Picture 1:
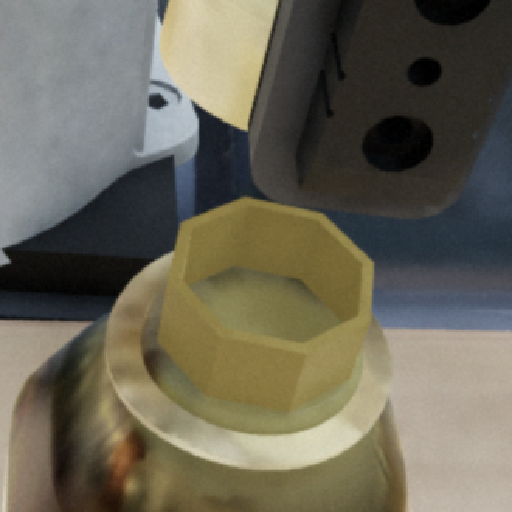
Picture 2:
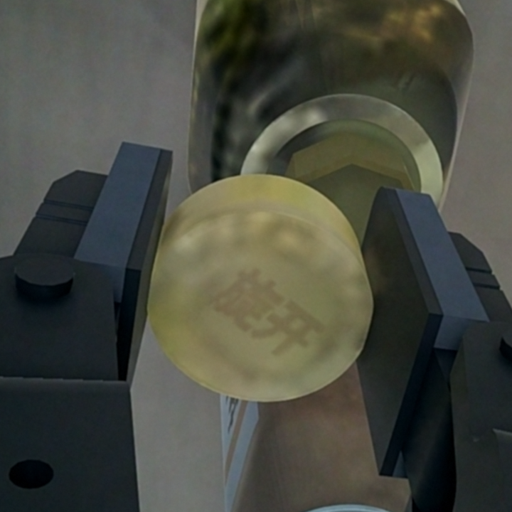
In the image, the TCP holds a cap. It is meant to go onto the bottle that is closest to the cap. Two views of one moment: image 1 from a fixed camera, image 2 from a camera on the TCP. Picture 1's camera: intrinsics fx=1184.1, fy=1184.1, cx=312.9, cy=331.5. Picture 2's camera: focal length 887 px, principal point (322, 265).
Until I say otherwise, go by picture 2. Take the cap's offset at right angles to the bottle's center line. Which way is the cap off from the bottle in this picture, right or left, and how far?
Left, 15.0 mm
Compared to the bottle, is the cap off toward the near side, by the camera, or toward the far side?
Toward the near side, 4.2 mm.
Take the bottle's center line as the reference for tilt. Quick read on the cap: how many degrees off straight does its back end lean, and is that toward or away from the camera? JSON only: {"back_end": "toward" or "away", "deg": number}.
{"back_end": "toward", "deg": 1.9}
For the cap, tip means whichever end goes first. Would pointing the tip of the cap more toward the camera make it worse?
No
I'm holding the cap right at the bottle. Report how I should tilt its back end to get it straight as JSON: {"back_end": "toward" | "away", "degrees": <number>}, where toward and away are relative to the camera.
{"back_end": "away", "degrees": 1.9}
